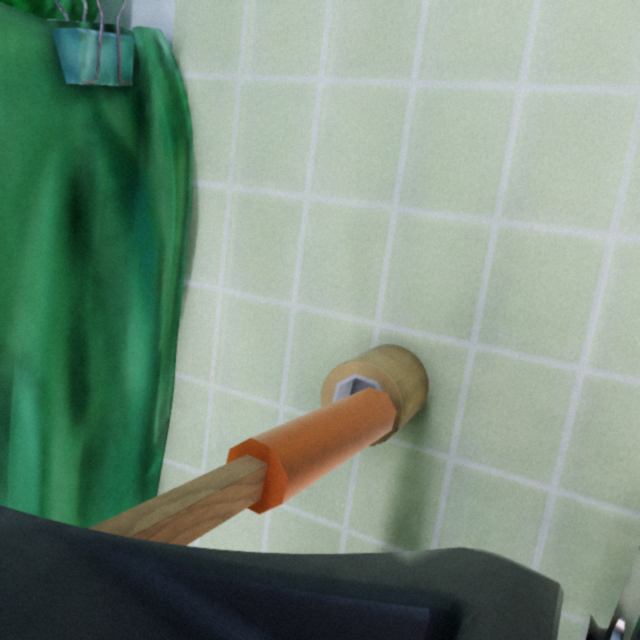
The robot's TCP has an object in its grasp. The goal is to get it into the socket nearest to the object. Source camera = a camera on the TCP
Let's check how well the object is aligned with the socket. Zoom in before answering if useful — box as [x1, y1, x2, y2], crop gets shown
[310, 340, 500, 530]
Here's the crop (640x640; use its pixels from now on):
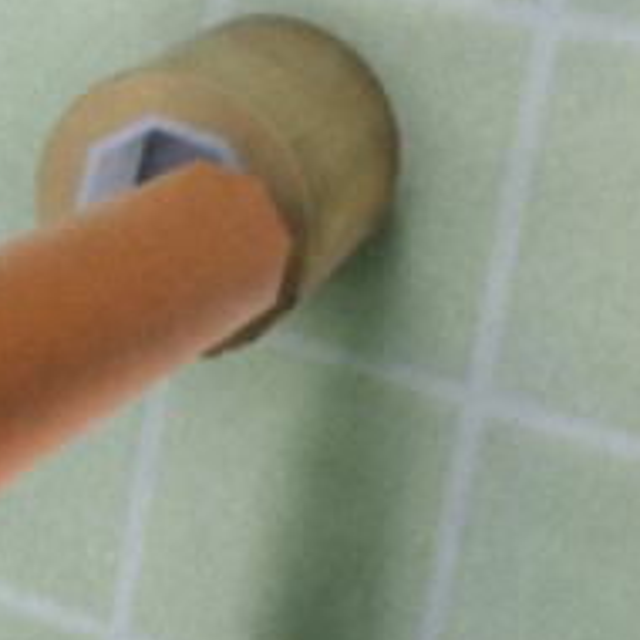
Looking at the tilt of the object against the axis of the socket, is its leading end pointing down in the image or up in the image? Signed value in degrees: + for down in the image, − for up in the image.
5
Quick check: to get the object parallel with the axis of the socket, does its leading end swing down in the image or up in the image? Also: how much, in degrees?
Up, 5°
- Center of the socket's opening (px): [167, 216]
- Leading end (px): [211, 244]
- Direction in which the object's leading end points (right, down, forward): [0.44, -0.05, 0.90]
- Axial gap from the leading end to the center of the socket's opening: 0.94 cm
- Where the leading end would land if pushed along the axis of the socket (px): [243, 219]
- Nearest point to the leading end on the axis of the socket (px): [133, 240]
